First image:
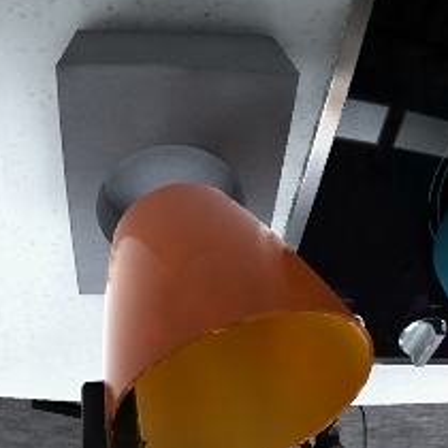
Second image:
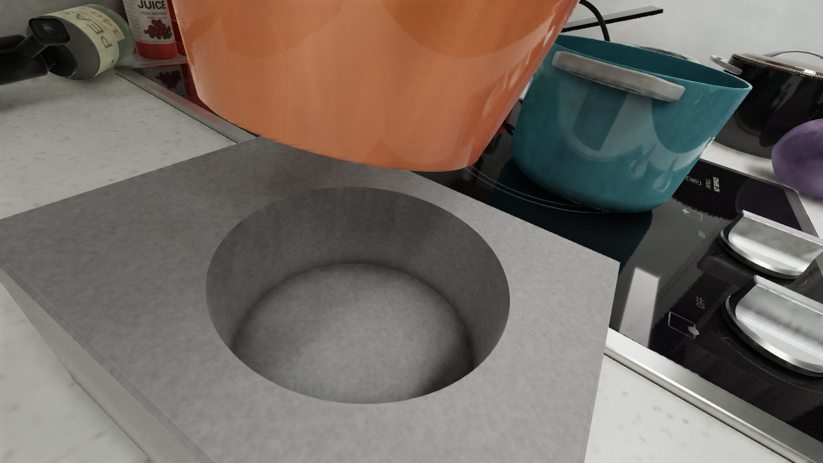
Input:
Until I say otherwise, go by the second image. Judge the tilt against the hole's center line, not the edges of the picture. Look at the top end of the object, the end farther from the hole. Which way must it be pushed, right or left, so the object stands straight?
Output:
Left
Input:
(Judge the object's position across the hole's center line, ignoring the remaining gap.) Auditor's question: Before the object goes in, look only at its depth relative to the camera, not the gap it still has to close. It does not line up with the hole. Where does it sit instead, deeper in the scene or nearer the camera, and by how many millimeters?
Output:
Deeper in the scene, 6 mm
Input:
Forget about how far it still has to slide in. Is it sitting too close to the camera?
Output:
No
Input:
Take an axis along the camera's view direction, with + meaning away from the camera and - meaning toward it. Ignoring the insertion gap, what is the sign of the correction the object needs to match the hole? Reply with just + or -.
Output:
-
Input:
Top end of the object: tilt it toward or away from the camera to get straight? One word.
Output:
toward
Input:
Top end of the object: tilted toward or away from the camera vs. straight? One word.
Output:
away
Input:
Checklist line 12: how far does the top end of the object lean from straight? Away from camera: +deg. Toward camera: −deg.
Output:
10.6°
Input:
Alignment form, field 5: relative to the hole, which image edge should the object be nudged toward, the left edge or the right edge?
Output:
Right edge
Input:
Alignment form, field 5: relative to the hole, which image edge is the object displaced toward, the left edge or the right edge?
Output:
Left edge
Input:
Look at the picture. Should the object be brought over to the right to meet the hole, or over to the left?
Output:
right
